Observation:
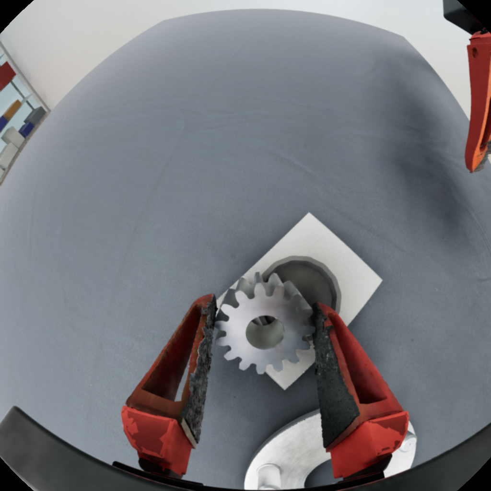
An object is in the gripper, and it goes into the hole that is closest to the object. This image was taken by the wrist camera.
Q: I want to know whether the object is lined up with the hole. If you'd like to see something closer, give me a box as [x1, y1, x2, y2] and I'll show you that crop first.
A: [170, 200, 390, 420]
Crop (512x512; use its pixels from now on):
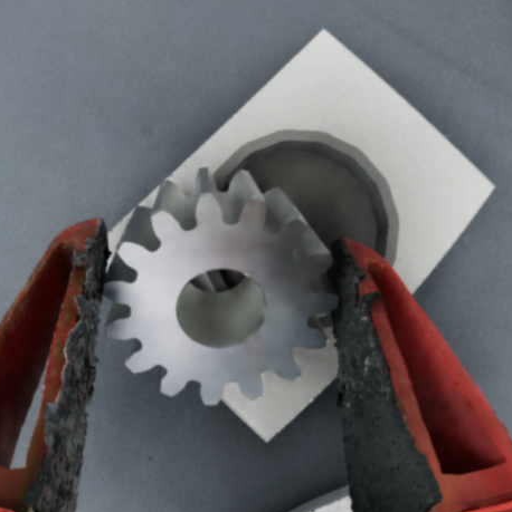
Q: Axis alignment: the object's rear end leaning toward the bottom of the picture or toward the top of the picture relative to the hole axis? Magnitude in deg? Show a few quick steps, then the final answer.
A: Leading end at x=215, y=260
20 mm back along its center line: x=220, y=297
If it were straight, that would be at x=215, y=255
The difference has a component of 42.0 px toward the bottom of the picture
At about 5.38 px/mm, that's 42.0 / 5.38 = 7.8 mm
Its rear end leans asin(7.8 / 20) = 23° that way, so its leading end points toward the top of the picture
Answer: Down, 23 degrees
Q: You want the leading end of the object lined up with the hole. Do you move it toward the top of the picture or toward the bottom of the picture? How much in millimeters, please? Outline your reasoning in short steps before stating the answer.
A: Leading end at x=215, y=260, hole at x=300, y=228
Gap along the axis ≈ 8.1 mm
Pushed straight in, it lands at x=215, y=262
Its miss has a component of 30.9 px toward the bottom of the picture
Scale that way ≈ 4.17 px/mm
Offset = 30.9 / 4.17 = 7.4 mm
Answer: Up, 7.4 mm
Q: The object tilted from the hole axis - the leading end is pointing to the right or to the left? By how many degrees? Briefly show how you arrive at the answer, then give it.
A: Leading end at x=215, y=260
20 mm back along its center line: x=220, y=297
If it were straight, that would be at x=215, y=255
The difference has a component of 4.5 px to the right
At about 5.49 px/mm, that's 4.5 / 5.49 = 0.8 mm
Its rear end leans asin(0.8 / 20) = 2° that way, so its leading end points to the left
Answer: Left, 2 degrees
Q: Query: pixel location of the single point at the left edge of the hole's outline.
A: x=207, y=231
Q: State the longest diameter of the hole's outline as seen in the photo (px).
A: 180 px
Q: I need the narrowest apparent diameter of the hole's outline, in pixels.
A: 178 px
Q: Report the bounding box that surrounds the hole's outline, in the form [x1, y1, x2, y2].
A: [208, 141, 388, 321]
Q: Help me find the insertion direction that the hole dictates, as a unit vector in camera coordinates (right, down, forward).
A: [0.08, 0.34, 0.94]
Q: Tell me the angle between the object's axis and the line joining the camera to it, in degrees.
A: 20 degrees
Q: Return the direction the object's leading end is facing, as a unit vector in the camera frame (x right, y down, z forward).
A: [0.03, -0.05, 1.00]
